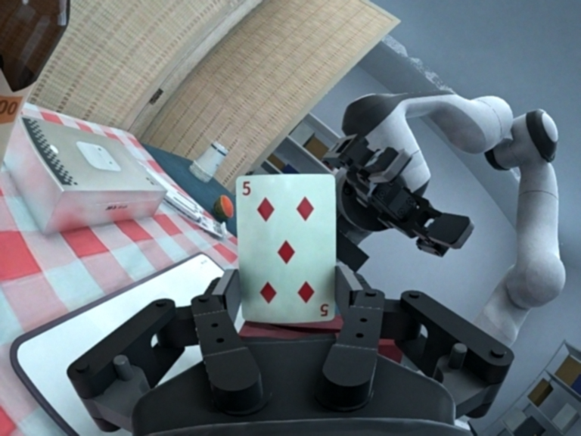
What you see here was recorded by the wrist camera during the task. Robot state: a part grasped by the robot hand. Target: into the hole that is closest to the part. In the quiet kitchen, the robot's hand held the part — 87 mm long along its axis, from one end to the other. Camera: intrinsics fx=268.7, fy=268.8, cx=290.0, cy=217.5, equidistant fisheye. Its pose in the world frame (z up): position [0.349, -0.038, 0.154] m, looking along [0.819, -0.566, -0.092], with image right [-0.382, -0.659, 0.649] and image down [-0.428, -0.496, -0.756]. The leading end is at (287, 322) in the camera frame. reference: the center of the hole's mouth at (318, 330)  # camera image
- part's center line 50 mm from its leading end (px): (286, 240)
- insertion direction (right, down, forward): [-0.08, 1.00, -0.01]
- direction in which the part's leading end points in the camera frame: [0.02, 1.00, 0.05]
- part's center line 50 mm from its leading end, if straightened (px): (294, 239)
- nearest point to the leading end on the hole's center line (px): (319, 322)
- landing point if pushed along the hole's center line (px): (287, 330)
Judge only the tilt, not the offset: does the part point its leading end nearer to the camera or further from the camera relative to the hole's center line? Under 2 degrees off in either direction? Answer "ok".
further
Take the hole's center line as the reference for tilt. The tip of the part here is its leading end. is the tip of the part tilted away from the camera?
yes
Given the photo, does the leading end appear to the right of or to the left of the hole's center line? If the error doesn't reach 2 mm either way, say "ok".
left
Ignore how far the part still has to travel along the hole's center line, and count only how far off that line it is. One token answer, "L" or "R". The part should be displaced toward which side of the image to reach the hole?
R
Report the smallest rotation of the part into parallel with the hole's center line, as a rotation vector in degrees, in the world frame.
[6, -1, -3]
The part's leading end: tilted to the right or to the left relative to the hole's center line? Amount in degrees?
right, 5 degrees
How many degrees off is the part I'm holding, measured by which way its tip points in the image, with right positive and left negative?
5°
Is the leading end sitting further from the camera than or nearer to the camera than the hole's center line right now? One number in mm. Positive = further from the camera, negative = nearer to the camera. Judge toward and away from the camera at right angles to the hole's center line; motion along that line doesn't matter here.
-5
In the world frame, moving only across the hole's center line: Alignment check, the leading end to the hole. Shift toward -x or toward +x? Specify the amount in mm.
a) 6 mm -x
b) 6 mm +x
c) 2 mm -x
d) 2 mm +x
a
